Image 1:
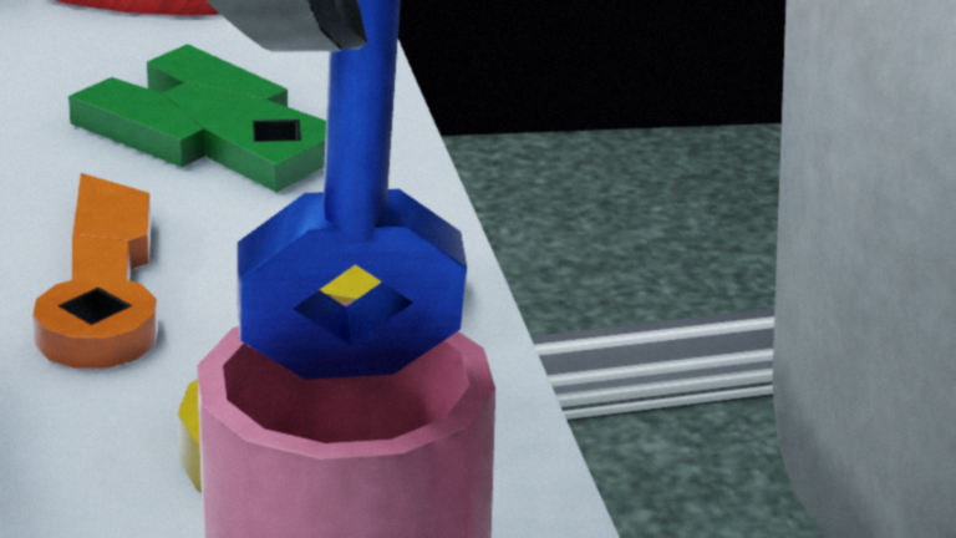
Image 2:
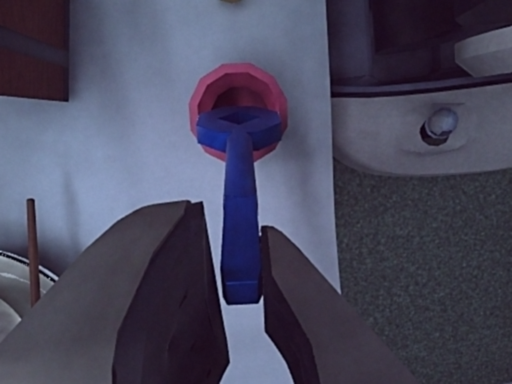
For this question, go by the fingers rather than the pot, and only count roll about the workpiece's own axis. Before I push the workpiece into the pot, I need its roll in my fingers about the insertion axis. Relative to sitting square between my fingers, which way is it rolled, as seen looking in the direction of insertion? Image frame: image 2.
Clockwise

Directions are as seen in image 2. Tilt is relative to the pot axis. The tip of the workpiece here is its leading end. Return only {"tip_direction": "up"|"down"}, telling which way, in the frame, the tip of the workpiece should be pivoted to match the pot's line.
{"tip_direction": "down"}

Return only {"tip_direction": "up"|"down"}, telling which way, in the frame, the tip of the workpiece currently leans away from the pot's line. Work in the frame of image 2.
{"tip_direction": "up"}

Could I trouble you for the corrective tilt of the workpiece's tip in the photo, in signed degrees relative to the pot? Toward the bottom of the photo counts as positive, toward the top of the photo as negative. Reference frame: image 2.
+18°
